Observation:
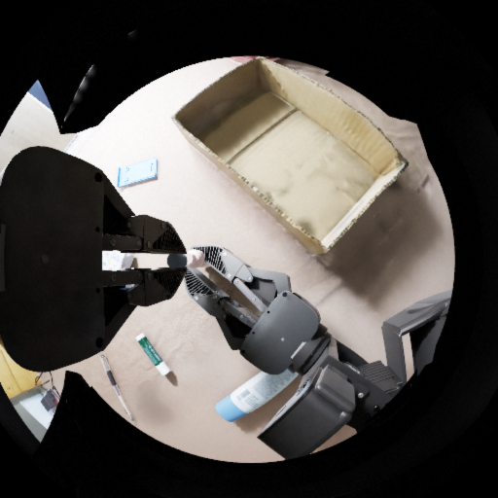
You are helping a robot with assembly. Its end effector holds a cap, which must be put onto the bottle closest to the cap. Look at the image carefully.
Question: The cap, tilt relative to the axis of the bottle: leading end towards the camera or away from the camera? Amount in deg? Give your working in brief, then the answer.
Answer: Leading end at (181, 260)
10 mm back along its center line: (175, 260)
If it were straight, that would be at (177, 260)
The difference has a component of 2.3 px away from the camera
At about 0.92 px/mm, that's 2.3 / 0.92 = 2.5 mm
Its back end leans asin(2.5 / 10) = 14° that way, so its leading end points towards the camera
Answer: 14° towards
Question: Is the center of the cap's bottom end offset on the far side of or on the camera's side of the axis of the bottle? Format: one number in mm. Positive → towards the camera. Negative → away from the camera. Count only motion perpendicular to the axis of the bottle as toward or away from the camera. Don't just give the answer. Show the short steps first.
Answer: Leading end at (181, 260), bottle at (187, 258)
Gap along the axis ≈ 8.3 mm
Pushed straight on, it lands at (184, 260)
Its miss has a component of 2.8 px away from the camera
Scale that way ≈ 0.88 px/mm
Offset = 2.8 / 0.88 = 3.2 mm
Answer: -3.2
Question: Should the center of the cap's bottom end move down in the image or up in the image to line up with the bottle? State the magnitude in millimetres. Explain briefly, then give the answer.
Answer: Leading end at (181, 260), bottle at (187, 258)
Gap along the axis ≈ 8.3 mm
Pushed straight on, it lands at (184, 260)
Its miss has a component of 2.3 px down in the image
Scale that way ≈ 0.96 px/mm
Offset = 2.3 / 0.96 = 2.4 mm
Answer: 2.4 mm up
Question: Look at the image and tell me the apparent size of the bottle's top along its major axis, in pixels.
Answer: 11
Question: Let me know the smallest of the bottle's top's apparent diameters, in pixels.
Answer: 10
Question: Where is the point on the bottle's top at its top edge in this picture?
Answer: (187, 253)
